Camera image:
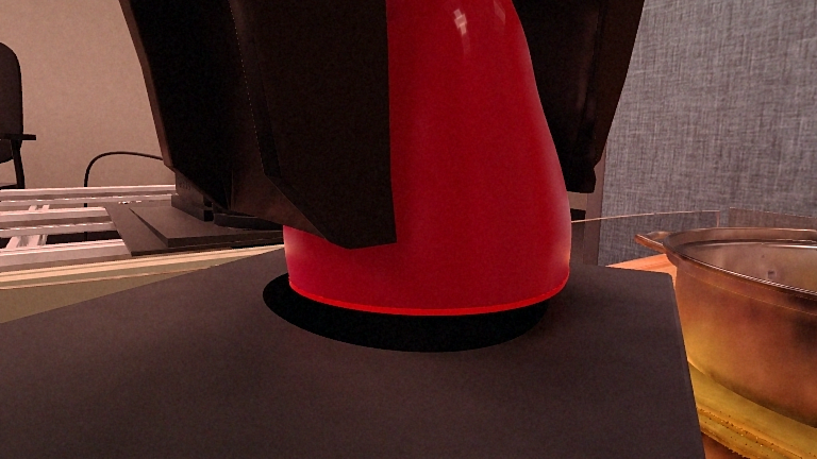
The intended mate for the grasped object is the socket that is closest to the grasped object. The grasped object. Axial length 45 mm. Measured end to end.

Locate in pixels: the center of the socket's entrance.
x=410, y=290

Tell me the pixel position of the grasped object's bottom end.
x=432, y=273

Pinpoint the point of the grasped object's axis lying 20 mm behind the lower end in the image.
x=426, y=132

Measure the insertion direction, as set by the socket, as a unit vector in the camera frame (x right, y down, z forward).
[-0.01, 0.99, 0.16]

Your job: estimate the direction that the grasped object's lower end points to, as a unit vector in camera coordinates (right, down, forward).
[0.04, 0.99, 0.11]

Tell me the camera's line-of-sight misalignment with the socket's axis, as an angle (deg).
74

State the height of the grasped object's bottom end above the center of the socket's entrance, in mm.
2.7

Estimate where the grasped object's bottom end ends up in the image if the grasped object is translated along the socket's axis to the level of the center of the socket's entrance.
x=431, y=291

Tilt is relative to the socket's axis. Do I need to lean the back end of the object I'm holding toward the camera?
Yes.

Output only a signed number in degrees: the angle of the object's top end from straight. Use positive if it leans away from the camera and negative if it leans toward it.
3

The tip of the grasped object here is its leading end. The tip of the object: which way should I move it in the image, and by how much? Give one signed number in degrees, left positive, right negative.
3°

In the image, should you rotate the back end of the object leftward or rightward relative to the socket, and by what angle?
Rightward, 3°

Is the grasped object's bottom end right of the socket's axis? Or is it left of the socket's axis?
Right

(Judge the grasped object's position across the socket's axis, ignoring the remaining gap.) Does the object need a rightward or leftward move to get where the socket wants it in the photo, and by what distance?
Leftward, 3.1 mm
